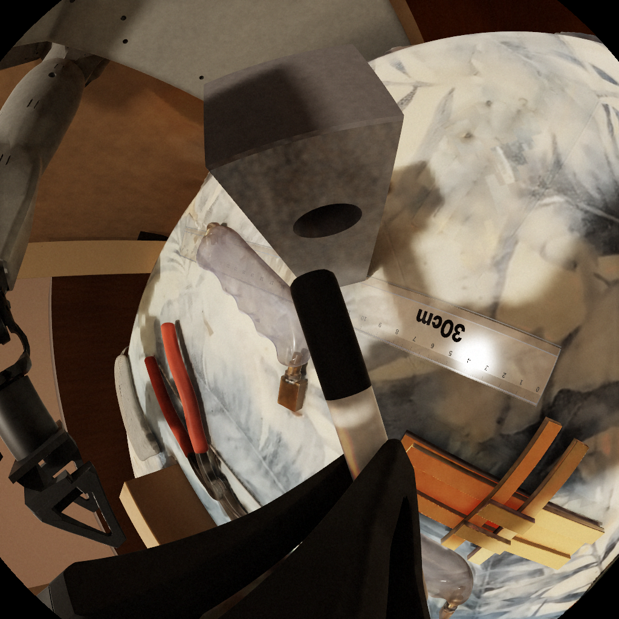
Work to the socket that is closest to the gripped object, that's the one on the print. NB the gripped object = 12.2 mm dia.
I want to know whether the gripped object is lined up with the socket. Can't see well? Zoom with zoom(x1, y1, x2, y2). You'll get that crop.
zoom(80, 100, 460, 480)
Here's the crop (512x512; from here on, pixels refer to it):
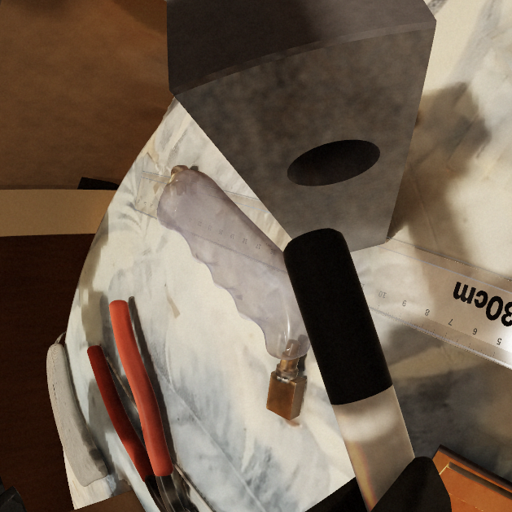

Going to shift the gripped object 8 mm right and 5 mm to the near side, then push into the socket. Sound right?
No. Tilt the gripped object's tail end 5 deg left, pivoting on its leading end. Then make that move, and slide it straight in.

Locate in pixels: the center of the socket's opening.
(334, 165)

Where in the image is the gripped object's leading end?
(310, 238)

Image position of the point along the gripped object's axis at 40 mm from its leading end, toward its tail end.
(376, 439)

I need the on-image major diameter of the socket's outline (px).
96 px

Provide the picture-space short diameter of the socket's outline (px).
40 px

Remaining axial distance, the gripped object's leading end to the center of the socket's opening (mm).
12 mm

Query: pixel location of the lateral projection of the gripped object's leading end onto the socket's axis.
(350, 221)

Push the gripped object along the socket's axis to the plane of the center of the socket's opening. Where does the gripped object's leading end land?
(297, 184)

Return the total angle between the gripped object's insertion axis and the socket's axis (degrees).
5 deg
